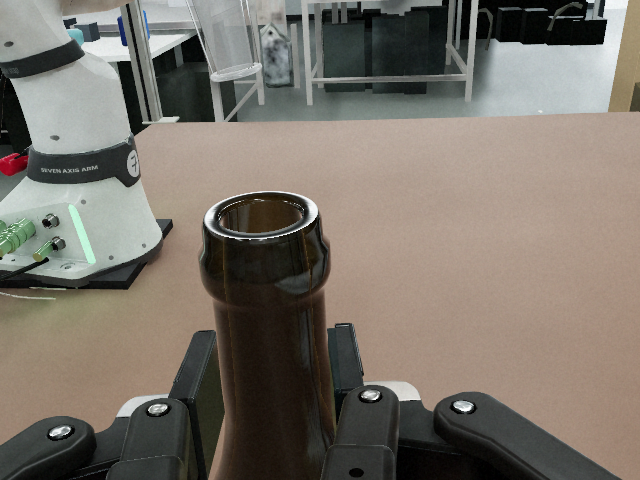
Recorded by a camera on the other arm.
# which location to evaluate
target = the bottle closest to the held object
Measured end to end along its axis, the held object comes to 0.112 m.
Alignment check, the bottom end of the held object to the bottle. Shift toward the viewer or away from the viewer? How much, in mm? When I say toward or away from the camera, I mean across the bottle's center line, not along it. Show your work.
Lower end at (237, 75), bottle at (261, 213)
Gap along the axis ≈ 30.9 mm
Pushed straight in, it lands at (250, 198)
Its miss has a component of 16.5 px away from the viewer
Scale that way ≈ 1.6 px/mm
Offset = 16.5 / 1.6 = 10.3 mm
=> Toward, 10.3 mm
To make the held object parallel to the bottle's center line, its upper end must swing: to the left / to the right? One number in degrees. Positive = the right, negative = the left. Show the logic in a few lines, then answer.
Lower end at (237, 75)
10 mm back along its center line: (225, 31)
If it were straight, that would be at (232, 30)
The difference has a component of 7.0 px to the left
At about 4.48 px/mm, that's 7.0 / 4.48 = 1.6 mm
Its upper end leans asin(1.6 / 10) = 9° that way, so its lower end points to the right
=> 9
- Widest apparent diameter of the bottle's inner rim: 83 px
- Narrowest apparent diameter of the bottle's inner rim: 34 px
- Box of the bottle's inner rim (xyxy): [219, 197, 302, 232]
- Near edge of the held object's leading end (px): (237, 79)
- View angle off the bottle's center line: 66°
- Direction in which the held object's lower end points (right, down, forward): [0.21, 0.89, 0.42]
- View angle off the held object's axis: 83°
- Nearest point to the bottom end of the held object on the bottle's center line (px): (247, 84)
